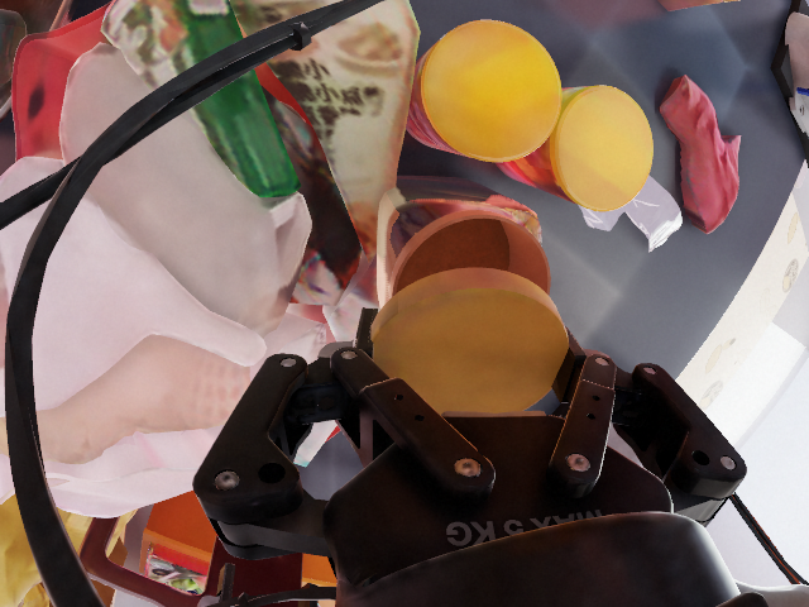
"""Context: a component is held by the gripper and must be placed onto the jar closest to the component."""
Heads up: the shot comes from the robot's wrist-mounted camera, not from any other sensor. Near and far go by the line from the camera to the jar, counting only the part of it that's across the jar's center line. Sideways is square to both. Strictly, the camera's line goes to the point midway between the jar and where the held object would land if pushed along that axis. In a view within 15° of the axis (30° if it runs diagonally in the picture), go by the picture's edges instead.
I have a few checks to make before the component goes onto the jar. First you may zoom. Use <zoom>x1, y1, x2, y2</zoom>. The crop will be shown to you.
<zoom>280, 100, 680, 500</zoom>
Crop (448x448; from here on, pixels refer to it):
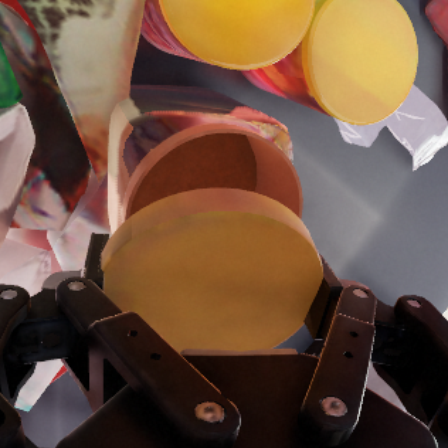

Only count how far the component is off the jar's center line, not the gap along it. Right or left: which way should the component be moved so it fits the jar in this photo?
right

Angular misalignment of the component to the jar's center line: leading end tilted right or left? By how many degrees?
13.7 degrees right

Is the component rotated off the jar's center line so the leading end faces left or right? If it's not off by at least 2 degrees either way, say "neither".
right

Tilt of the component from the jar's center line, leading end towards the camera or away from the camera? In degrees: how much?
5.7 degrees towards

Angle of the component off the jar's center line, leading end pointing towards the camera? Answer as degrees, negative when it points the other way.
5.7

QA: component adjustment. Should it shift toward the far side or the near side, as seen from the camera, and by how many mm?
Near side, 6.0 mm

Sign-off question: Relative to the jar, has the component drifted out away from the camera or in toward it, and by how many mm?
Out away from the camera, 6.0 mm

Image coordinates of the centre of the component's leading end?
[208, 281]

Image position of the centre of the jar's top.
[219, 221]

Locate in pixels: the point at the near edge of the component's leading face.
[153, 202]

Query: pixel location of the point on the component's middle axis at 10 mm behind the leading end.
[211, 302]

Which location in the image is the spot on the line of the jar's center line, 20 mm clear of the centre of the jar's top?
[236, 246]

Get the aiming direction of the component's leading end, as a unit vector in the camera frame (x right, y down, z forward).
[0.01, -0.62, 0.78]

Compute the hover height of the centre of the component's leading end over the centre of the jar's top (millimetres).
21.3

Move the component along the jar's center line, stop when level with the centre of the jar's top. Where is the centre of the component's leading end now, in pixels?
[193, 252]
